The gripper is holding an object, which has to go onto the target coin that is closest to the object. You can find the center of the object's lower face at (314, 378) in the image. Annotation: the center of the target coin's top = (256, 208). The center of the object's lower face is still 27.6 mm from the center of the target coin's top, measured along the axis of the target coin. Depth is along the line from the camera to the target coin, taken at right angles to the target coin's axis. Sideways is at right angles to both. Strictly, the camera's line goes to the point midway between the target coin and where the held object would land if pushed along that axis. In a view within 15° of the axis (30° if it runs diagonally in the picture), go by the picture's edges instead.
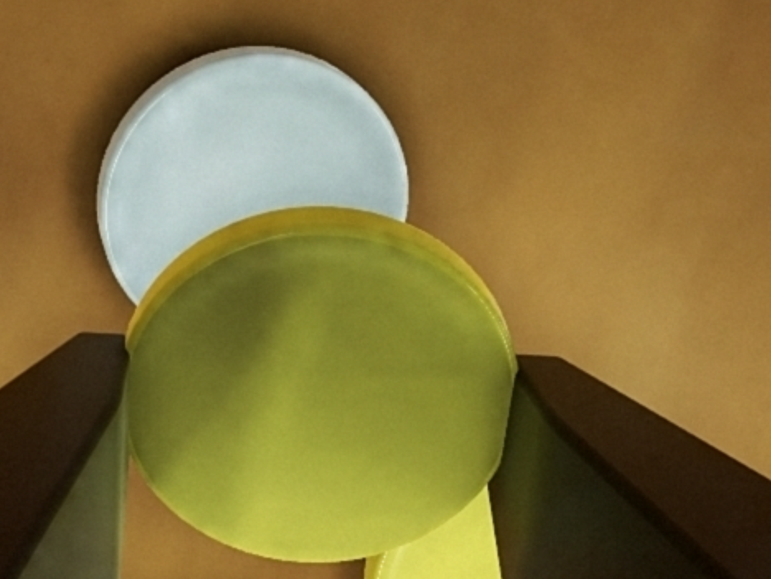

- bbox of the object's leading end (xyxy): [120, 203, 511, 533]
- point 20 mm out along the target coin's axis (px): (309, 291)
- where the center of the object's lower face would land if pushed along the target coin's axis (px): (241, 247)
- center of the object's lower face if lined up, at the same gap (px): (333, 331)

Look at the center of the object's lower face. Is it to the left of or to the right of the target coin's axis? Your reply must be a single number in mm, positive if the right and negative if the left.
-3

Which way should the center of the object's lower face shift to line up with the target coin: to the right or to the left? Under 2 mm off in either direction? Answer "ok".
right

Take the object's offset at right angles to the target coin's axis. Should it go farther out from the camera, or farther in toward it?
Farther in toward the camera, 3 mm.

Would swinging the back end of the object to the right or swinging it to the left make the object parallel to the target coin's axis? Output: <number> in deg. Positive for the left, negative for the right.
-13

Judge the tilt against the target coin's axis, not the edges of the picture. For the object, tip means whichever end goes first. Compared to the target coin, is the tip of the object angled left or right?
Right.
